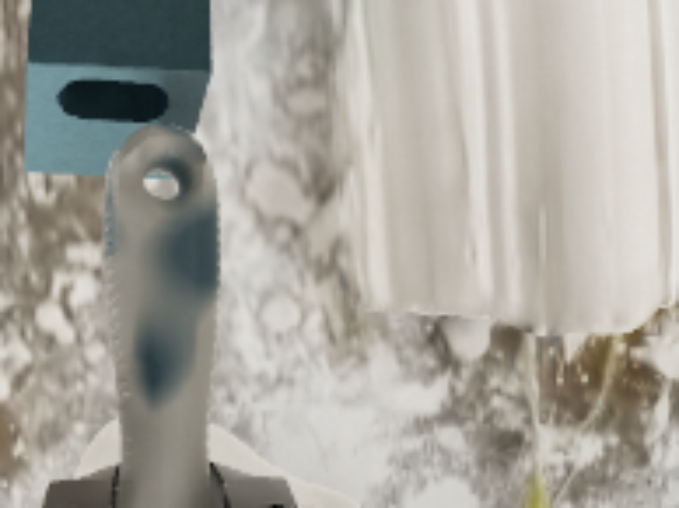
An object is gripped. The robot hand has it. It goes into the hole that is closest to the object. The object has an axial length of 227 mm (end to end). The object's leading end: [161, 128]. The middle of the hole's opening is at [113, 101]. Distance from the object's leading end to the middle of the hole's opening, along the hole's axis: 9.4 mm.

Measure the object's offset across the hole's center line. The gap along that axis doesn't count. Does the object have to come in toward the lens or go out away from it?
out

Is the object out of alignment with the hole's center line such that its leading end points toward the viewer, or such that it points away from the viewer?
Toward

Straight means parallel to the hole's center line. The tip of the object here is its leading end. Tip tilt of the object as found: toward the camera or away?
As found, the tip is tilted 7.8° toward the camera.

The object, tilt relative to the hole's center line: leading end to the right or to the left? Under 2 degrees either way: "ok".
ok

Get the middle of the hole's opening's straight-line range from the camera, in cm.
25.8 cm

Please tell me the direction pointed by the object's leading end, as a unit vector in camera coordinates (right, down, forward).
[-0.02, -0.98, 0.20]

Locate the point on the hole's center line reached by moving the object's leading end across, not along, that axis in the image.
[112, 135]

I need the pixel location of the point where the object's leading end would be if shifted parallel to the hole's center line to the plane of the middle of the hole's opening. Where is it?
[160, 94]

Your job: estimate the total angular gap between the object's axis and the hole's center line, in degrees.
7.9
